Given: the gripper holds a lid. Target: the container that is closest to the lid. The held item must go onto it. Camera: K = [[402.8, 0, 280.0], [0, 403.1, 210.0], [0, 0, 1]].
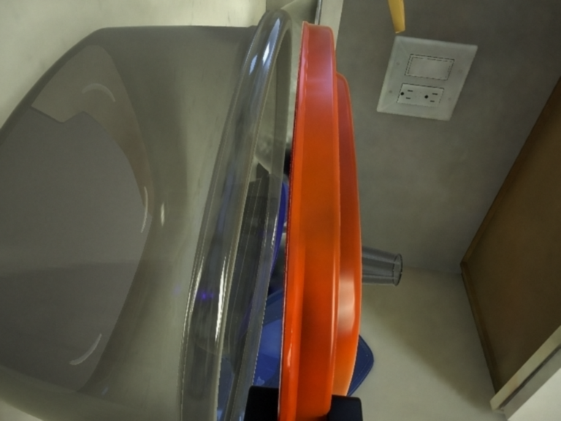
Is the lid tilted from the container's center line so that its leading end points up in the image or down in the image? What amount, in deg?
5° down
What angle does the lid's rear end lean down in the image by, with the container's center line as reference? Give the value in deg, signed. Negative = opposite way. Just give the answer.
-5
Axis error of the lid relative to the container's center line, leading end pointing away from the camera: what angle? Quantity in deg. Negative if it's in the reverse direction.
-1
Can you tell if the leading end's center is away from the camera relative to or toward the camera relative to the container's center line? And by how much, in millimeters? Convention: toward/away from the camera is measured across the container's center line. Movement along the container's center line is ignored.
Can't tell exactly from this view: probably between 15 mm toward and 12 mm away. A closer look or another angle would help.
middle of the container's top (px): (263, 256)
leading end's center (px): (285, 256)
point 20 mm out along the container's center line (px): (310, 263)
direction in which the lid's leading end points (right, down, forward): [-1.00, -0.06, 0.02]
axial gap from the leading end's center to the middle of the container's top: 9 mm
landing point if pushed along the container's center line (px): (264, 253)
